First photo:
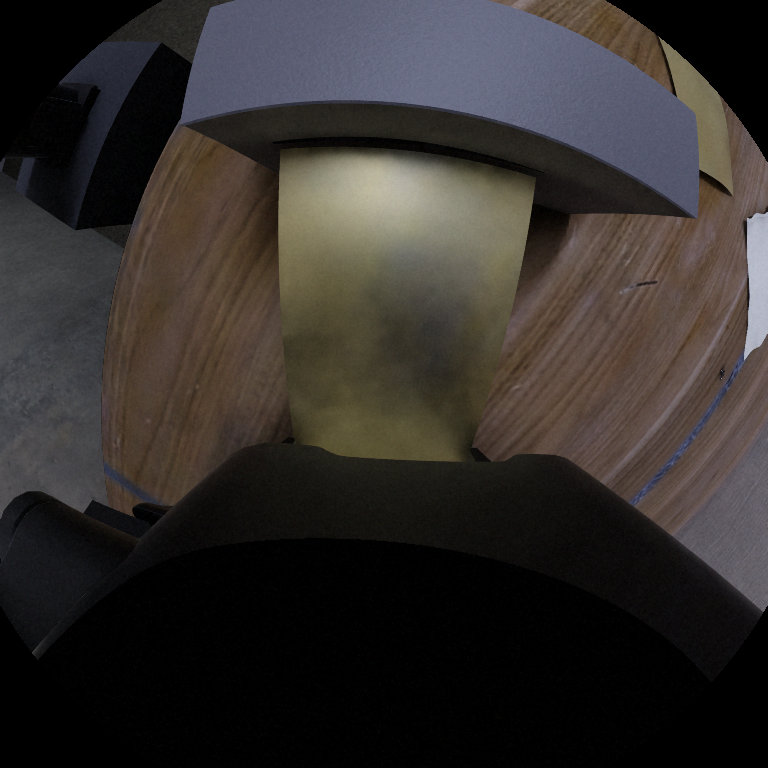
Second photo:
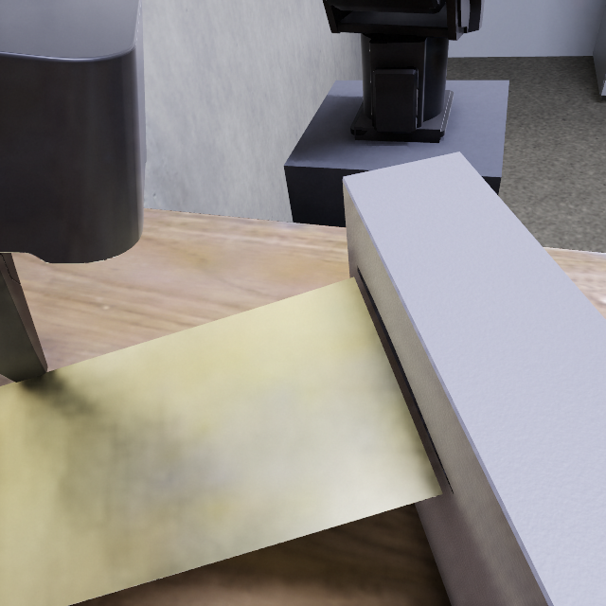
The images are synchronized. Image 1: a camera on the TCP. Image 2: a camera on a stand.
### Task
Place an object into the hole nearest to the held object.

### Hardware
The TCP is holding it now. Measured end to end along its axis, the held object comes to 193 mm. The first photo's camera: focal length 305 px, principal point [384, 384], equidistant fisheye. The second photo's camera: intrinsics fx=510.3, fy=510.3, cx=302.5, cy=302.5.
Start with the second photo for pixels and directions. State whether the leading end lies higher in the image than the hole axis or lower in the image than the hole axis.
Lower
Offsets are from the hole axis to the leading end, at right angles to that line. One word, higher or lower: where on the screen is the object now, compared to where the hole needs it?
lower
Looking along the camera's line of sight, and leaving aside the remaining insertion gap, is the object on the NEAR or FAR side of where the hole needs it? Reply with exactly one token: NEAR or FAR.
FAR
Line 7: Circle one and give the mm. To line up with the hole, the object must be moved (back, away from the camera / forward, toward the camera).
Forward, toward the camera, 2 mm
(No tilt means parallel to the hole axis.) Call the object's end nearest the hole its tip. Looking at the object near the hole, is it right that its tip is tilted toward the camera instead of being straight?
Yes
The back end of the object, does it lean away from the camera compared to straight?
Yes
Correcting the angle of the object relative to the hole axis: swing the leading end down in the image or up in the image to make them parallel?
Down
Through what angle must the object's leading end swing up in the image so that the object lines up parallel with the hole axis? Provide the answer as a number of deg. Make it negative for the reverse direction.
-4
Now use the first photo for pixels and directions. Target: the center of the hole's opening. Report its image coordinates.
[413, 142]
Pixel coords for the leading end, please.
[413, 151]
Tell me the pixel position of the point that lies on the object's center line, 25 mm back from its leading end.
[406, 227]
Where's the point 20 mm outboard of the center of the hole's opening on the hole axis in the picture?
[408, 205]
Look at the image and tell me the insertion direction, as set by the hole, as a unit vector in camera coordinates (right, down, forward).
[0.08, -0.89, -0.45]
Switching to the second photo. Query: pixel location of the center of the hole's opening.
[395, 355]
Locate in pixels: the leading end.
[390, 364]
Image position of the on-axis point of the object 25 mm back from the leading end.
[309, 388]
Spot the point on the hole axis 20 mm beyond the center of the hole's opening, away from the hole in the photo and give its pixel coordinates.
[329, 371]
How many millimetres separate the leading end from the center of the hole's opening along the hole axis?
2 mm
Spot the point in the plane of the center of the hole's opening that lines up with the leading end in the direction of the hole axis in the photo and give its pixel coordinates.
[396, 363]
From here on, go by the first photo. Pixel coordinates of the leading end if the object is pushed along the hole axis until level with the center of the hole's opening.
[413, 145]
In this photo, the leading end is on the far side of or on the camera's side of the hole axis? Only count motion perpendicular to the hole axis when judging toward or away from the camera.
Far side
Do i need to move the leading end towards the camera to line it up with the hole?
Yes
